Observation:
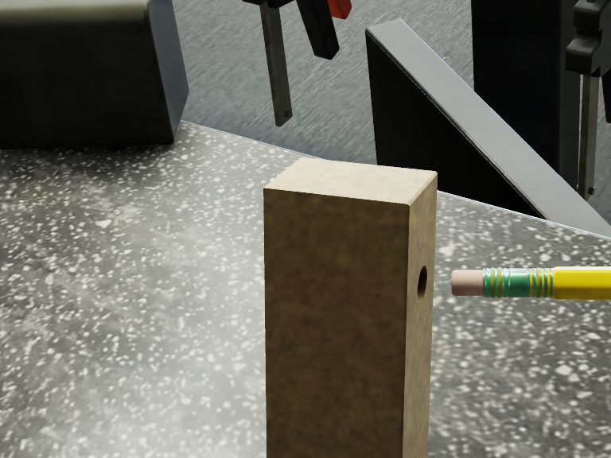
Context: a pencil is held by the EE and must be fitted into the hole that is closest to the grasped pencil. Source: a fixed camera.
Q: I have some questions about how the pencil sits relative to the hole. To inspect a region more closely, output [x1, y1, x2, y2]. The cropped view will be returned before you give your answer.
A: [340, 140, 590, 390]
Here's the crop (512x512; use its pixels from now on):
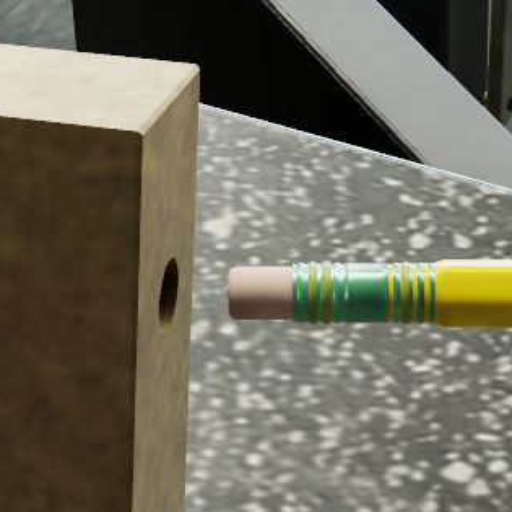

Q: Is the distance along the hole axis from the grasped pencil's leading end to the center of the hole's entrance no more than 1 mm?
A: No

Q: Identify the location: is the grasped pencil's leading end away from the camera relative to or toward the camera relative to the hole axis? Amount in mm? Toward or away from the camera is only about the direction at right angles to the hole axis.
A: Toward, 3 mm

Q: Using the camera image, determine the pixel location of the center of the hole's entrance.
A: (168, 295)

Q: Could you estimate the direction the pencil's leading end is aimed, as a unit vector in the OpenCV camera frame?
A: [-0.99, 0.01, 0.14]

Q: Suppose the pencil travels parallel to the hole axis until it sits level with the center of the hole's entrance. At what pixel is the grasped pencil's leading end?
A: (163, 284)

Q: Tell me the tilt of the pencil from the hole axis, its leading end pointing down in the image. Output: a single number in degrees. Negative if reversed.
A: +7.5

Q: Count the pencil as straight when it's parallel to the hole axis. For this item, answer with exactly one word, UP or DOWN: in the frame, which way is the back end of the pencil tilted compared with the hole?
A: UP

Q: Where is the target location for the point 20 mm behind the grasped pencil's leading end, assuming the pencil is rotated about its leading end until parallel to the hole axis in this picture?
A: (397, 315)

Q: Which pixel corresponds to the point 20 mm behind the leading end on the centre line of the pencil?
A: (400, 293)

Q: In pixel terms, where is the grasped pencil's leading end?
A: (228, 293)

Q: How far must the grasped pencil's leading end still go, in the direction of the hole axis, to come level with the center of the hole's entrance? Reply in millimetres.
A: 8 mm

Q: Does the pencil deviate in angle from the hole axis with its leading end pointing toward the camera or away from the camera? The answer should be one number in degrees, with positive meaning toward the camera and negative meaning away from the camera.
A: +10.0

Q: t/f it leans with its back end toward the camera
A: false
